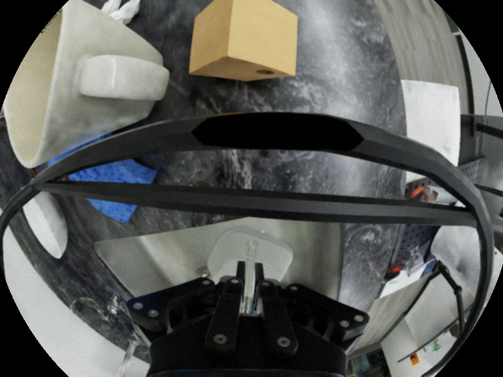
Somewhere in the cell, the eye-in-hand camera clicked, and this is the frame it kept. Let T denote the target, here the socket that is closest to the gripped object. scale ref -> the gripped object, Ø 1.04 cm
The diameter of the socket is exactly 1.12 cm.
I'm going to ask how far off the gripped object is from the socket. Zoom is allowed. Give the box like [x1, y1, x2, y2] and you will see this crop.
[170, 40, 450, 320]
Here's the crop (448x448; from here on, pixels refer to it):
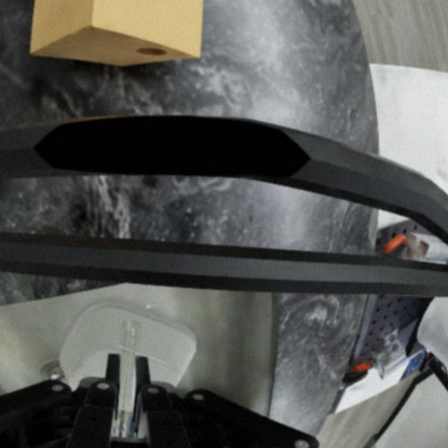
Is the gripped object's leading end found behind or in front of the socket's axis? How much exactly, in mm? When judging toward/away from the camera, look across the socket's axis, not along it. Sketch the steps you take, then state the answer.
Leading end at (131, 324), socket at (151, 51)
Gap along the axis ≈ 124.8 mm
Pushed straight in, it lands at (152, 54)
Its miss has a component of 2.4 px away from the viewer
Scale that way ≈ 0.57 px/mm
Offset = 2.4 / 0.57 = 4.2 mm
Answer: behind, 4.2 mm
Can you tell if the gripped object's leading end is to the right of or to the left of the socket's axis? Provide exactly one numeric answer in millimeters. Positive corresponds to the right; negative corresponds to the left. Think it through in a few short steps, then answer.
Leading end at (131, 324), socket at (151, 51)
Gap along the axis ≈ 124.8 mm
Pushed straight in, it lands at (152, 54)
Its miss has a component of 1.3 px to the right
Scale that way ≈ 2.7 px/mm
Offset = 1.3 / 2.7 = 0.5 mm
Answer: +0.5
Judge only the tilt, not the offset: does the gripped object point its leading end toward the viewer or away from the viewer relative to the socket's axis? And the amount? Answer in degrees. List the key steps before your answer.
If it were straight, the gripped object would be seen about 131° from end-on
It's seen about 118° from end-on
Its back end leans 131 - 118 = 13° toward the viewer, so its leading end points away from the viewer
Answer: away, 13 degrees
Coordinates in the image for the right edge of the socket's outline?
(167, 53)
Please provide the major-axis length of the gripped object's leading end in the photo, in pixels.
20 px
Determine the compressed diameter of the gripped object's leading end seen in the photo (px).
9 px
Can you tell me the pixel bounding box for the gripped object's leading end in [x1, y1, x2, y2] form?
[121, 319, 141, 329]
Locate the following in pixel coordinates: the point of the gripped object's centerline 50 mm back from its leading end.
(124, 396)
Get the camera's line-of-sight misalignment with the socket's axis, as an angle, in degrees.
77 degrees
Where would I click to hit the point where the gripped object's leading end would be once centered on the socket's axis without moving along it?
(130, 329)
